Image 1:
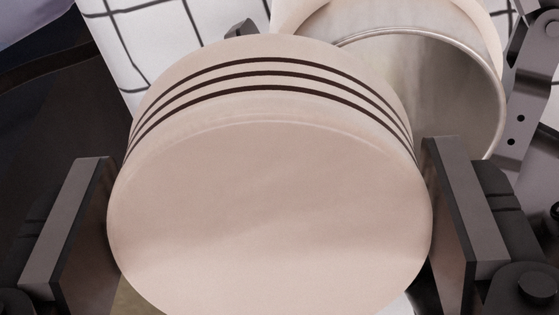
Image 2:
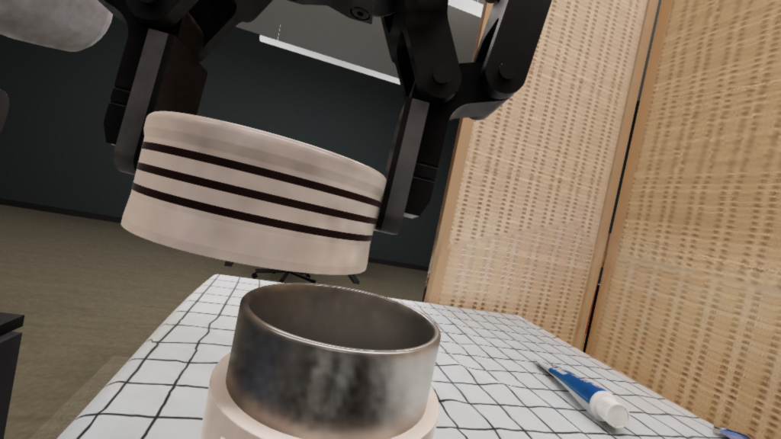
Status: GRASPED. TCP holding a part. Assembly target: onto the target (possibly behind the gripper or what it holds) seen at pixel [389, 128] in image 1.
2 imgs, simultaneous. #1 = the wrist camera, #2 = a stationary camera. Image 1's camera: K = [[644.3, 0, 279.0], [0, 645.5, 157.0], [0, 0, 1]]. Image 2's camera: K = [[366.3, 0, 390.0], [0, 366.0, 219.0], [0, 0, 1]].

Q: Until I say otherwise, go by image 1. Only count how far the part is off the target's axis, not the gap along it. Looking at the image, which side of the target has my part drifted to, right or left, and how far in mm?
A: Left, 27.7 mm

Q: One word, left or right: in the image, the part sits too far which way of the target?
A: left

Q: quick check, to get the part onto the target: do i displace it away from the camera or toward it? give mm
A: away from the camera, 3.4 mm

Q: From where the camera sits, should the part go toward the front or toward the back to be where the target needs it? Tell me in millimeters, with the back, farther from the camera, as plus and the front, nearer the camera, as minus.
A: +3.4 mm

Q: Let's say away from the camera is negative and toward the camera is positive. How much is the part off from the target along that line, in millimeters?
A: +3.4 mm

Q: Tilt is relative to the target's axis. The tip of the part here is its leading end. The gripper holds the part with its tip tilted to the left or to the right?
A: The tip is tilted to the left.

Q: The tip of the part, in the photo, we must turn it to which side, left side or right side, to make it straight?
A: right
